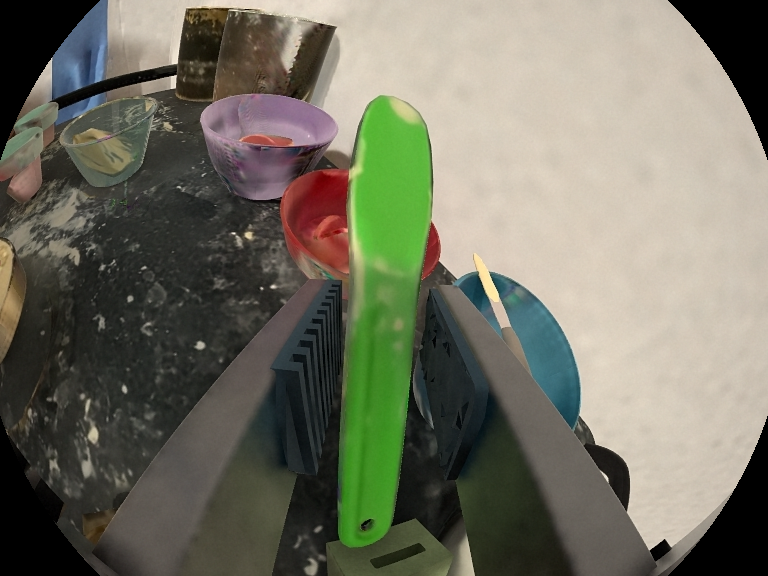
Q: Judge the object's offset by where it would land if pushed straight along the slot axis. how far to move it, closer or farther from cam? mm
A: farther, 5.2 mm
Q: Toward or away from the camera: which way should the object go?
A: Away from the camera
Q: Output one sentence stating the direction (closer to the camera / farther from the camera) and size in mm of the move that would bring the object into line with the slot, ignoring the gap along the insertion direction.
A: Move it 5.2 mm farther from the camera.
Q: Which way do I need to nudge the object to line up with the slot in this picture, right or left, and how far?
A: Right, 12.6 mm
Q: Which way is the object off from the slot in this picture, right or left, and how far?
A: Left, 12.6 mm
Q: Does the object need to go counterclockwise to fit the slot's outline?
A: No
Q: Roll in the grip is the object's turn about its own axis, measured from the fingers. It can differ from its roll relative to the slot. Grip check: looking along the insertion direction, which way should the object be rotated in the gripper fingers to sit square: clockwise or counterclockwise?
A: Clockwise
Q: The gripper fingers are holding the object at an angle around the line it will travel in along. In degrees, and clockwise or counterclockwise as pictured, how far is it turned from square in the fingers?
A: 33 degrees, counterclockwise
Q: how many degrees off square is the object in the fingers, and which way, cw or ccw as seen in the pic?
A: 33° ccw
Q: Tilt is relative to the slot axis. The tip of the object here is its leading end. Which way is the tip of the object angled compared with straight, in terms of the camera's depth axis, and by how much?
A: Toward the camera, 3°
